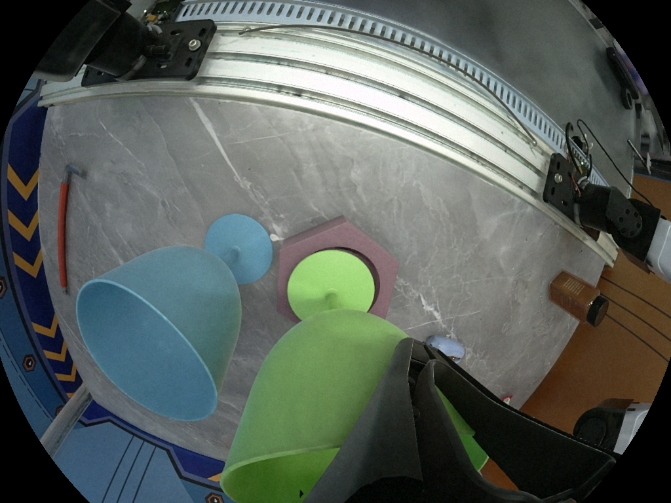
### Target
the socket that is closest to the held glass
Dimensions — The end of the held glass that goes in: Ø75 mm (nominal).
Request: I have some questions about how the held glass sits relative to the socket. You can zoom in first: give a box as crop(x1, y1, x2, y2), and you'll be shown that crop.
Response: crop(160, 180, 470, 490)
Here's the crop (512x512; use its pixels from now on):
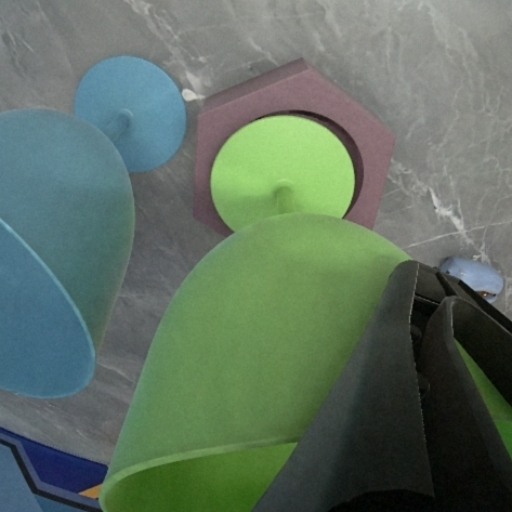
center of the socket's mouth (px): (291, 180)
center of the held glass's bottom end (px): (283, 185)
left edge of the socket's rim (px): (219, 188)
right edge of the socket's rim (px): (363, 170)
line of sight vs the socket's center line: 27°
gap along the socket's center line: 5.9 mm
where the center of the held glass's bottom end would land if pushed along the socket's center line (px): (282, 180)
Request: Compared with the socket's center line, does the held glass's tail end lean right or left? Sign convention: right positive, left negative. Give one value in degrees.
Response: 1
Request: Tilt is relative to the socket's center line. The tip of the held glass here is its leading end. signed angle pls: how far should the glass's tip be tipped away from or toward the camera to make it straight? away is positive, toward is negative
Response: -4°
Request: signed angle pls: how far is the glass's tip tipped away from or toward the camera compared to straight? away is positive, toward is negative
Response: +4°
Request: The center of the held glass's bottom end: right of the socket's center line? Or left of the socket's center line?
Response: left
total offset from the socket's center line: 5.0 mm
